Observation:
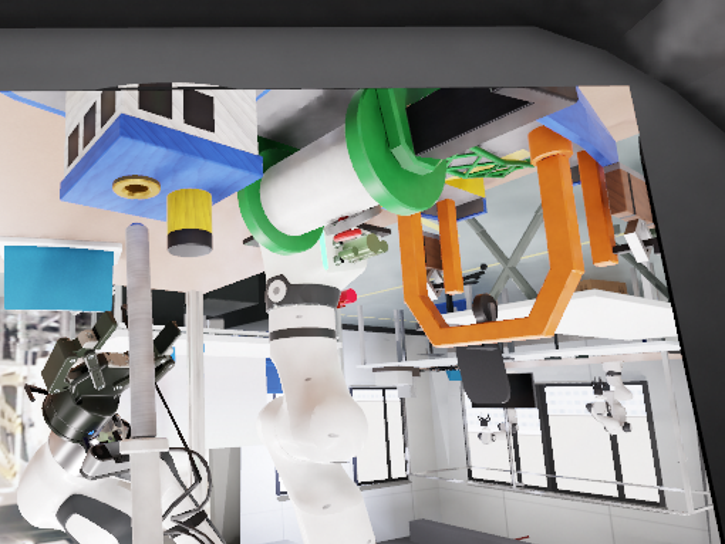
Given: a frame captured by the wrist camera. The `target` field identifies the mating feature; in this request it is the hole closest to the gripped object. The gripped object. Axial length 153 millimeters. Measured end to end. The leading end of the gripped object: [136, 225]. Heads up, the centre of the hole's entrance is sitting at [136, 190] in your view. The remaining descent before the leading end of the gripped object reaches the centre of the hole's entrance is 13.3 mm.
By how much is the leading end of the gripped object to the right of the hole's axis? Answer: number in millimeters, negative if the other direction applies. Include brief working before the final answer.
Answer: Leading end at [136, 225], hole at [136, 190]
Gap along the axis ≈ 13.3 mm
Pushed straight in, it lands at [136, 188]
Its miss has a component of 0.4 px right
Scale that way ≈ 2.86 px/mm
Offset = 0.4 / 2.86 = 0.1 mm
=> 0.1
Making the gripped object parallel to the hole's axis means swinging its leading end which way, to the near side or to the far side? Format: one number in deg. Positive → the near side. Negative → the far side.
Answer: 6
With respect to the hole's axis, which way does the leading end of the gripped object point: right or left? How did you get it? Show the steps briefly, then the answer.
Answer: Leading end at [136, 225]
50 mm back along its center line: [141, 368]
If it were straight, that would be at [136, 370]
The difference has a component of 5.5 px right
At about 3.09 px/mm, that's 5.5 / 3.09 = 1.8 mm
Its rear end leans asin(1.8 / 50) = 2° that way, so its leading end points left
=> Left
